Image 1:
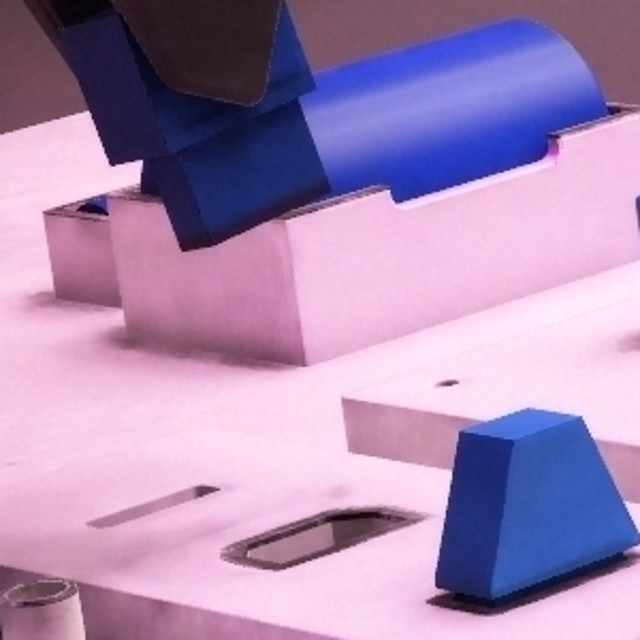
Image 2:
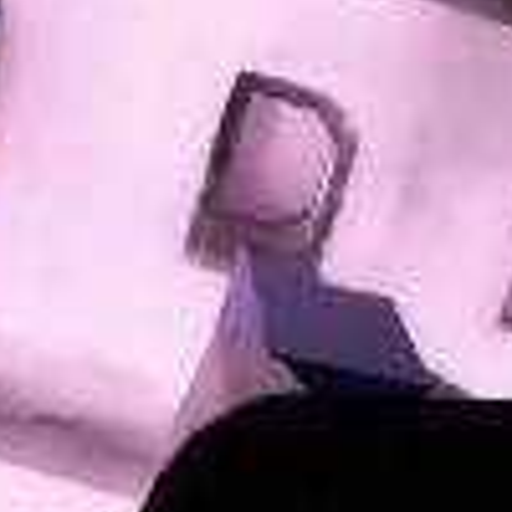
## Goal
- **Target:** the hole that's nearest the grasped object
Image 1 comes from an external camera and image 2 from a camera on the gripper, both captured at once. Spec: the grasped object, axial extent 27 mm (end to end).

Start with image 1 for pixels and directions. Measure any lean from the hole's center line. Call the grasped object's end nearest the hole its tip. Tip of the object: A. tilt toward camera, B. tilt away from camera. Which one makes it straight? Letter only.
B
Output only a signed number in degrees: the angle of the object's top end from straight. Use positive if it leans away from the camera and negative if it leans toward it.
5
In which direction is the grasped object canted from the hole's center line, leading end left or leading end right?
right
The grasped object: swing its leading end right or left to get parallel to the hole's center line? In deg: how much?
12 degrees left
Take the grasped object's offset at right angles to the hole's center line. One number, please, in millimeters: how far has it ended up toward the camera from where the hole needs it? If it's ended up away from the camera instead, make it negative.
-0.9 mm
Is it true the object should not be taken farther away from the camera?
Yes
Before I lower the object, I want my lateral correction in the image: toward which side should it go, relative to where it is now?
The right.
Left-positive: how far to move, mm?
-2.5 mm
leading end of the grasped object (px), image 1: x=249, y=223
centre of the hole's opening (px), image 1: x=317, y=535
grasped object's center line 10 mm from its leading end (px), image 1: x=217, y=136
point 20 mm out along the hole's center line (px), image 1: x=292, y=359
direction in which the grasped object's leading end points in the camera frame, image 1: [0.33, 0.92, 0.20]
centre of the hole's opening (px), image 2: x=274, y=186
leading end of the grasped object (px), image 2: x=264, y=344
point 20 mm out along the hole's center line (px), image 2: x=253, y=271
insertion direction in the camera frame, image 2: [0.02, -0.37, 0.93]
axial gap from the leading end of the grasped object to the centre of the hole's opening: 35.4 mm
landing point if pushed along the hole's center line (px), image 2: x=299, y=181
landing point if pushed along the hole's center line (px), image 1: x=294, y=536
